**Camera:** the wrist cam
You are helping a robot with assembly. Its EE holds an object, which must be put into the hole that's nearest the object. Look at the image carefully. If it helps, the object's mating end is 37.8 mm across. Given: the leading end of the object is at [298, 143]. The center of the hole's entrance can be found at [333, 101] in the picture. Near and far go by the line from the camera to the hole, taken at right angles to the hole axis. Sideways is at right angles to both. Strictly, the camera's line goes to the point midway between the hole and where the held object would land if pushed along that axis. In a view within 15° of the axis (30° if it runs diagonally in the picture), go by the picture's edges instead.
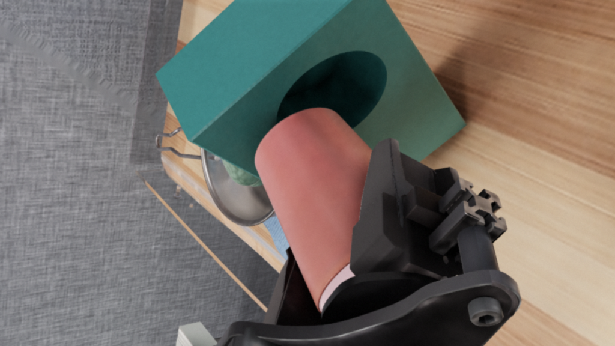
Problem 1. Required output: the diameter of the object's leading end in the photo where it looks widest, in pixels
99
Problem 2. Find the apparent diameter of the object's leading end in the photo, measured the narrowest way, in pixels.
56
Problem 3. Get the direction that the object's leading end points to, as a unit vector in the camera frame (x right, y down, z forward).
[-0.46, -0.71, 0.53]
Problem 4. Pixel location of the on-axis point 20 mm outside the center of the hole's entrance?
[362, 142]
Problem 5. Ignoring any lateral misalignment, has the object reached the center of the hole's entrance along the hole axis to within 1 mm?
No
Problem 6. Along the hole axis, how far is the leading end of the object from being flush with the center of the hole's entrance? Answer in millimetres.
9.6 mm
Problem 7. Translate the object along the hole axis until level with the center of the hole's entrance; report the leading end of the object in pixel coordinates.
[286, 124]
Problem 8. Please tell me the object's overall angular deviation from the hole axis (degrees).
1
